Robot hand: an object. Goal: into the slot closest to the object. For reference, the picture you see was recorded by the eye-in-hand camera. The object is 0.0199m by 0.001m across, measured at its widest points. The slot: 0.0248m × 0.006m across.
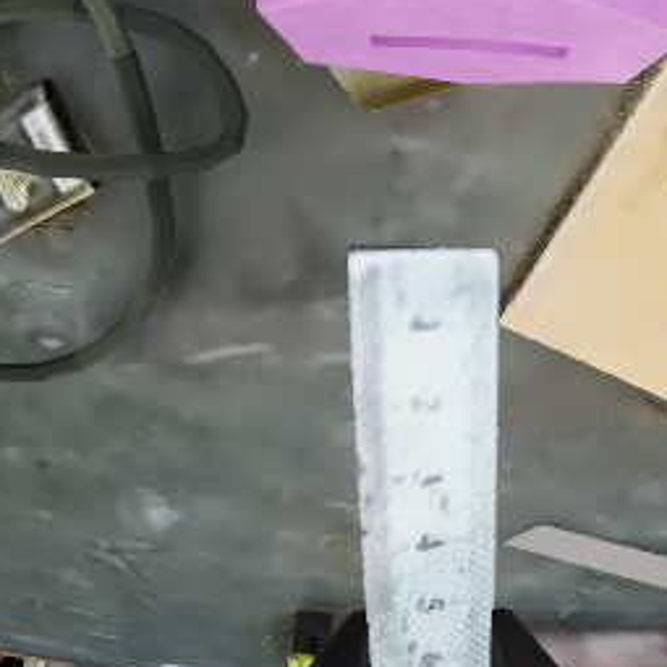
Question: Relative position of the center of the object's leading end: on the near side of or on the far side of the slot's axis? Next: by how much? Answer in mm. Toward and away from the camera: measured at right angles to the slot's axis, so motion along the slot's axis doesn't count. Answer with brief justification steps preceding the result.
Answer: Leading end at [425, 242], slot at [469, 44]
Gap along the axis ≈ 25.6 mm
Pushed straight in, it lands at [437, 43]
Its miss has a component of 0.1 px to the near side
Scale that way ≈ 1.89 px/mm
Offset = 0.1 / 1.89 = 0.1 mm
Answer: Near side, 0.1 mm
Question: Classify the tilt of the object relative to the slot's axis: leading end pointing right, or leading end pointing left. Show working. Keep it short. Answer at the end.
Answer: Leading end at [425, 242]
50 mm back along its center line: [430, 599]
If it were straight, that would be at [409, 598]
The difference has a component of 21.5 px right
At about 6.9 px/mm, that's 21.5 / 6.9 = 3.1 mm
Its tail end leans asin(3.1 / 50) = 4° that way, so its leading end points left
Answer: Left
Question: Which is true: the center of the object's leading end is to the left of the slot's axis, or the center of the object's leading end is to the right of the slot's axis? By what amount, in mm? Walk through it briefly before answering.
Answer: Leading end at [425, 242], slot at [469, 44]
Gap along the axis ≈ 25.6 mm
Pushed straight in, it lands at [437, 43]
Its miss has a component of 32.6 px left
Scale that way ≈ 8.11 px/mm
Offset = 32.6 / 8.11 = 4.0 mm
Answer: Left, 4.0 mm
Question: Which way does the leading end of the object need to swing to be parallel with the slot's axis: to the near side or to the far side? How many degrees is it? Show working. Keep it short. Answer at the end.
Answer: Leading end at [425, 242]
50 mm back along its center line: [430, 599]
If it were straight, that would be at [409, 598]
The difference has a component of 0.8 px to the near side
At about 3.47 px/mm, that's 0.8 / 3.47 = 0.2 mm
Its tail end leans asin(0.2 / 50) = 0° that way
Answer: 0°
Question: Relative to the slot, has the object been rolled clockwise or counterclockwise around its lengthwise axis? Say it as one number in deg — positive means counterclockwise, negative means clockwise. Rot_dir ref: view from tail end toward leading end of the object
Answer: -16
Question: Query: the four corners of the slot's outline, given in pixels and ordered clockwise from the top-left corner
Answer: [367, 35], [573, 48], [565, 58], [372, 46]
